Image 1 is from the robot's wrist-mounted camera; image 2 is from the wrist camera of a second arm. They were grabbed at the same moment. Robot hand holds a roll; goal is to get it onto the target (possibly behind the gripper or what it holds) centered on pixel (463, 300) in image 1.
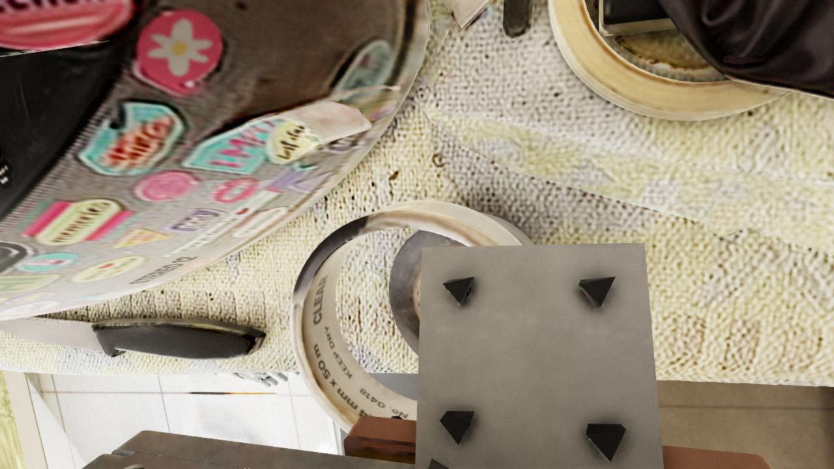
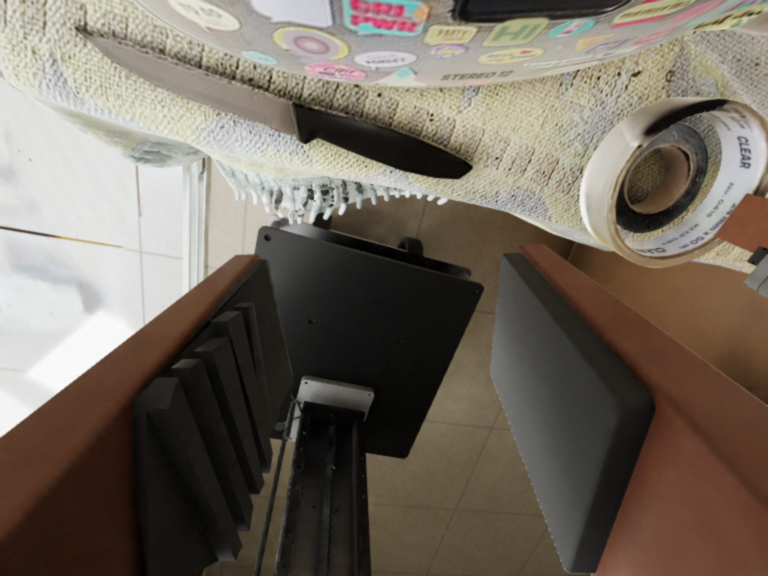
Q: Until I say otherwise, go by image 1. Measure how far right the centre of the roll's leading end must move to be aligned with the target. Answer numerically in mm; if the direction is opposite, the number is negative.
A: 13

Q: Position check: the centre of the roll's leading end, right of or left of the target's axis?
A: Left

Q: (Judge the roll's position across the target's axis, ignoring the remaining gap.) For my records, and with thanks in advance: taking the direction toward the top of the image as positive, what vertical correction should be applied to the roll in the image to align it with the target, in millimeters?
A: +2 mm

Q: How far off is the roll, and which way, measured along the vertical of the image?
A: 2 mm toward the bottom

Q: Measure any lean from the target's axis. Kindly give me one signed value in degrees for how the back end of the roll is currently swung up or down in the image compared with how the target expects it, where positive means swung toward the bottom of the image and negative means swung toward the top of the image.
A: +3.0°
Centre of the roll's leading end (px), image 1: (427,311)
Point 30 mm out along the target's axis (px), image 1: (449,324)
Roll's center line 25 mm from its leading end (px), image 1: (410,336)
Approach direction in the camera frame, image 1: [0.28, -0.13, 0.95]
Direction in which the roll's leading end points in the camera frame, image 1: [0.27, -0.18, 0.95]
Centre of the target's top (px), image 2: (657,180)
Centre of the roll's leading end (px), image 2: (654,179)
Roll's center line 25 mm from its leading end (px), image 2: (686,189)
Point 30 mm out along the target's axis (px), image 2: (696,188)
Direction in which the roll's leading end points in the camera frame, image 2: [-0.08, -0.47, 0.88]
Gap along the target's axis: 12 mm
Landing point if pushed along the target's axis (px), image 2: (640,177)
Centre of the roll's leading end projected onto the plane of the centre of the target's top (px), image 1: (434,302)

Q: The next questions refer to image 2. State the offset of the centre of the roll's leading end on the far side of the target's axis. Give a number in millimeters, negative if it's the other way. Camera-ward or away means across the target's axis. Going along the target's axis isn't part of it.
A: -13

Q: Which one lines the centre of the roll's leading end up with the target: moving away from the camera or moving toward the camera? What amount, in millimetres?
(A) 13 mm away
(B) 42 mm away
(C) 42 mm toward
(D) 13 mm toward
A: A
